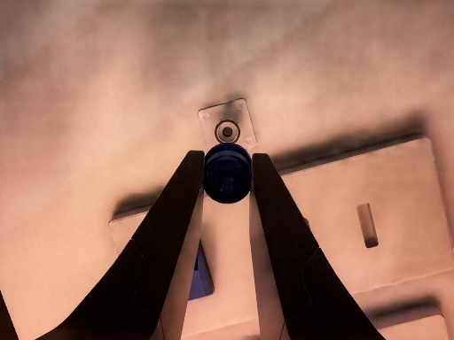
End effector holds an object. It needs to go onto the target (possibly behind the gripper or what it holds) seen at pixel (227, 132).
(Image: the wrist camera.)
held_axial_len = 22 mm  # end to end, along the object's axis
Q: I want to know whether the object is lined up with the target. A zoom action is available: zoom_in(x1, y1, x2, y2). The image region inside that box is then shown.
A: zoom_in(170, 110, 290, 230)
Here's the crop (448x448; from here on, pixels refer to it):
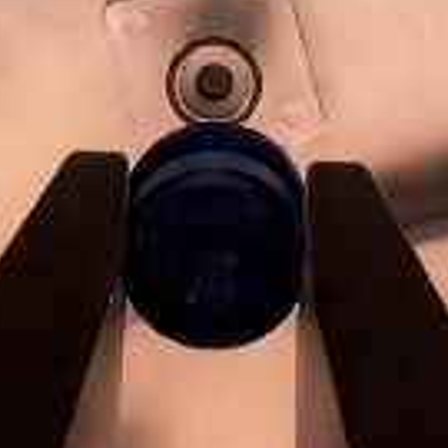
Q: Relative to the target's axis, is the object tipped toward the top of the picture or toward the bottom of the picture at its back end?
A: Down
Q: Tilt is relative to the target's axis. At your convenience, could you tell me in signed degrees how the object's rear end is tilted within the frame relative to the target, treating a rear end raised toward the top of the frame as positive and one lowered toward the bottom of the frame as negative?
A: -4°
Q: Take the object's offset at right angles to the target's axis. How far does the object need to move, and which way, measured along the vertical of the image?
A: 8 mm toward the top
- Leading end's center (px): [215, 211]
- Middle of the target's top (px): [213, 85]
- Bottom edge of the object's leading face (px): [215, 301]
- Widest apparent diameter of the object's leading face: 187 px
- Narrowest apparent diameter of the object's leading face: 180 px
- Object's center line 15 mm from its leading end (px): [213, 262]
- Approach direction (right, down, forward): [0.00, -0.17, 0.98]
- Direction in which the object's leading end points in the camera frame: [0.01, -0.24, 0.97]
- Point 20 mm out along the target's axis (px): [213, 111]
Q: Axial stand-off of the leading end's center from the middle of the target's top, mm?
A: Can't tell exactly from nearly end-on: probably 10 to 27 mm. A side view would help.
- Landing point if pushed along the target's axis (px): [215, 173]
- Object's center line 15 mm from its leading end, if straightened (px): [214, 248]
